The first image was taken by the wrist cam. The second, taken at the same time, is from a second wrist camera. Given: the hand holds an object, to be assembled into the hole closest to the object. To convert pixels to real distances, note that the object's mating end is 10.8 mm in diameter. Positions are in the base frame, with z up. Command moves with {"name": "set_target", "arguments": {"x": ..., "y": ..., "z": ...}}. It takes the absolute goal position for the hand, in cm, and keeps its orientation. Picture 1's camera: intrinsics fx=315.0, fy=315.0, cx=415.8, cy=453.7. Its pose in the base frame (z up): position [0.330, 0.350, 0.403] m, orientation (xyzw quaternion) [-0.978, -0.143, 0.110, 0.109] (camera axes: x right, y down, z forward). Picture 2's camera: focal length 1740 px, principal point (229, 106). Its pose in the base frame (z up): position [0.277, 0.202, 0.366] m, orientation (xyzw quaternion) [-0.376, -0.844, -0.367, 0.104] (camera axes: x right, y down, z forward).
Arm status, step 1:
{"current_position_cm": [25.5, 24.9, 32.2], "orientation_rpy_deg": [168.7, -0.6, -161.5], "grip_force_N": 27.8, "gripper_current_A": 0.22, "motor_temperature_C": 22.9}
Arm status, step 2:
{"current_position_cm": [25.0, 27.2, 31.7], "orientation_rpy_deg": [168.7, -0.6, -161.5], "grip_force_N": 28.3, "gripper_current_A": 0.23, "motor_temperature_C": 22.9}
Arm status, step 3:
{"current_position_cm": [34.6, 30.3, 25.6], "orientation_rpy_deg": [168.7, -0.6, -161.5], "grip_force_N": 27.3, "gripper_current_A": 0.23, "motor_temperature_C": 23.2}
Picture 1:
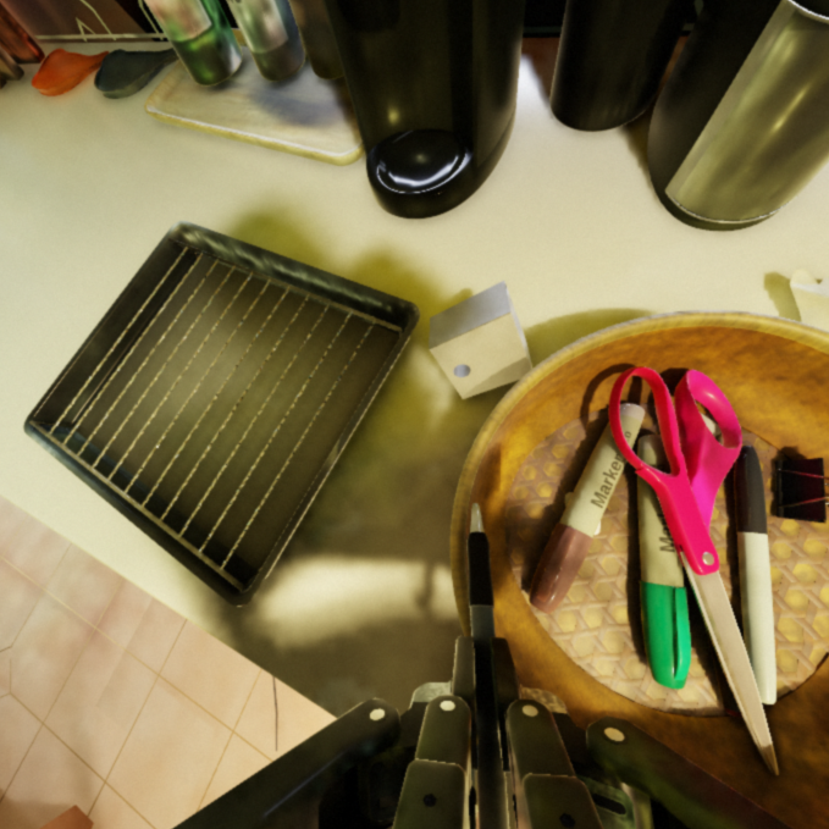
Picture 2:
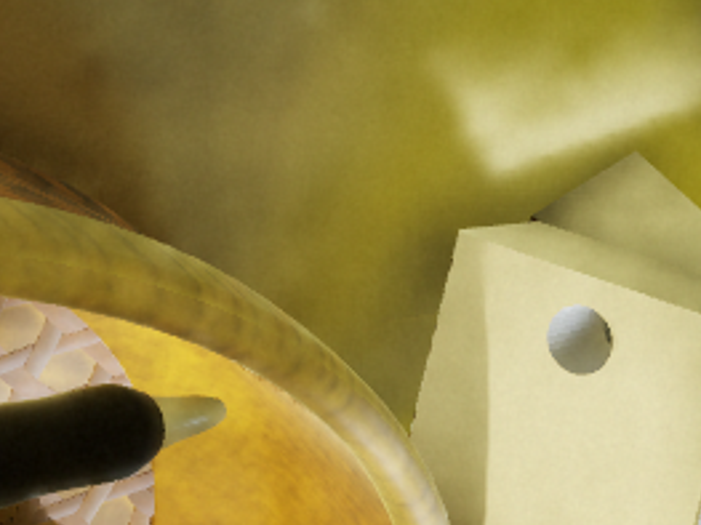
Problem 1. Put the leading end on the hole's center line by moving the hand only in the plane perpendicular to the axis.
{"name": "set_target", "arguments": {"x": 34.2, "y": 30.4, "z": 26.1}}

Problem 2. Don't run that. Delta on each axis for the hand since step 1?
[9.1, 5.4, -6.6]
